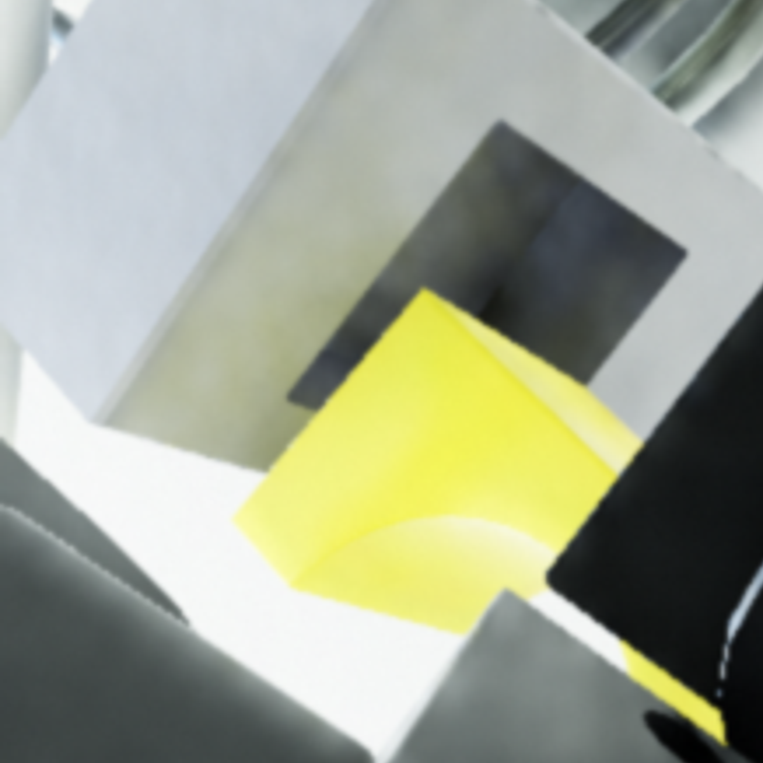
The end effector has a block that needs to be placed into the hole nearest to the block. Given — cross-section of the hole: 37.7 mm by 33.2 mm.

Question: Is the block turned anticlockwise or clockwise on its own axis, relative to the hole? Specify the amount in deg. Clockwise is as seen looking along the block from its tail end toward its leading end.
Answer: Clockwise, 4°

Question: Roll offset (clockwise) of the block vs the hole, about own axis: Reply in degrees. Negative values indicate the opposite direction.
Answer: 4

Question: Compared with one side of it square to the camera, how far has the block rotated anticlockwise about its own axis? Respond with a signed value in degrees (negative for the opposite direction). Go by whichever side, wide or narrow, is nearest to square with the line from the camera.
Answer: 13

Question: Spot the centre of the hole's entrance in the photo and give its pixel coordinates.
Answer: (503, 319)

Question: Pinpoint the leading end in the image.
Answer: (421, 448)

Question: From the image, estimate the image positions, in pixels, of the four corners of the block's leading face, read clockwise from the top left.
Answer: (411, 279), (588, 389), (429, 585), (225, 517)

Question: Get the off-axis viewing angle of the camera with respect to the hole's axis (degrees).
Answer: 52°

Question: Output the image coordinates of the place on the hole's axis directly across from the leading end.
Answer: (532, 347)

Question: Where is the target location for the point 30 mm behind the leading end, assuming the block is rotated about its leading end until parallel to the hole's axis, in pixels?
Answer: (604, 638)

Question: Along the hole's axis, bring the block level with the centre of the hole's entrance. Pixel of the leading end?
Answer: (393, 419)
